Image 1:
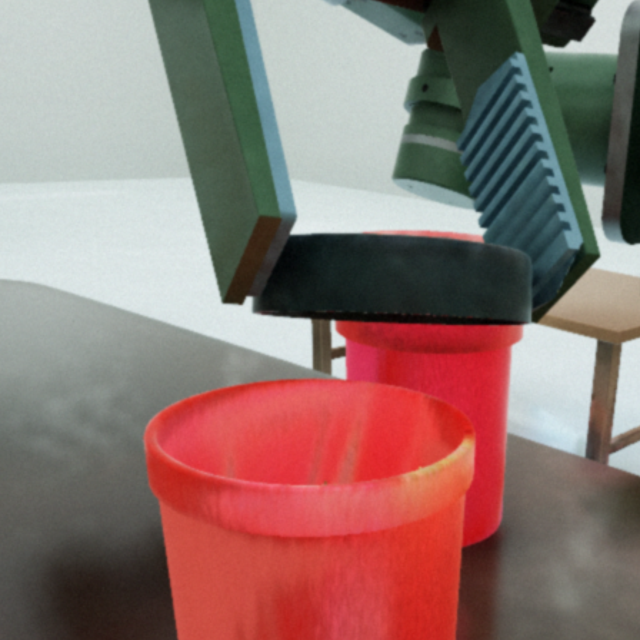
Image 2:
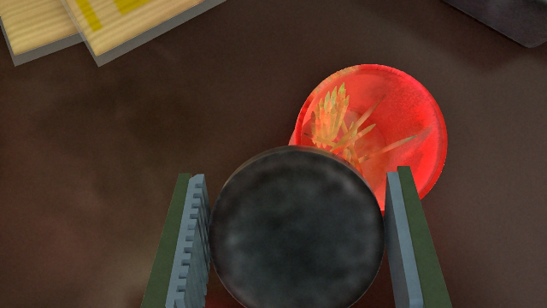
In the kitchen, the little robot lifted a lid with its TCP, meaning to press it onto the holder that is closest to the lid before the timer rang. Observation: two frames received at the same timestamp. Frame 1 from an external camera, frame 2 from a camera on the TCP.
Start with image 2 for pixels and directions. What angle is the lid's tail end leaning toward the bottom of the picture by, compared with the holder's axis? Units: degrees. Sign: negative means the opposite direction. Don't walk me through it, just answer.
13.7

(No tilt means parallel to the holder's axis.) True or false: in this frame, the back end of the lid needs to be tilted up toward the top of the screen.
True

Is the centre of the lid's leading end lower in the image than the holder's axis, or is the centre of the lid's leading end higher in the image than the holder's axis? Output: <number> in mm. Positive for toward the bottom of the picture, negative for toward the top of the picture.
29.0

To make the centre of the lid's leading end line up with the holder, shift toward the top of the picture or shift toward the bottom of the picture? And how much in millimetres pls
29.0 mm up

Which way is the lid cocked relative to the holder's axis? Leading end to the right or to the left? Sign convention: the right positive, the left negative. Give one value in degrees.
6.2

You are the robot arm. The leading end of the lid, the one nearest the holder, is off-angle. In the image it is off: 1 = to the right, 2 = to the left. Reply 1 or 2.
1

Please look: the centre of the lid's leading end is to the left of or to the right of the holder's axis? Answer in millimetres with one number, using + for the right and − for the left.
-25.8
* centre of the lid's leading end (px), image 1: (393, 318)
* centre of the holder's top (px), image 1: (315, 424)
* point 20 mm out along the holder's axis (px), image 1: (311, 295)
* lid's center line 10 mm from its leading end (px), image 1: (394, 264)
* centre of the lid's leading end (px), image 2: (296, 229)
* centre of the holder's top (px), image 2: (372, 139)
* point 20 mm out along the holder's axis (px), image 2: (386, 131)
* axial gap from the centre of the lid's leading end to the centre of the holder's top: 8.4 mm
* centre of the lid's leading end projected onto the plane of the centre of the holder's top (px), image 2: (294, 228)
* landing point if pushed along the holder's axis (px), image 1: (393, 362)
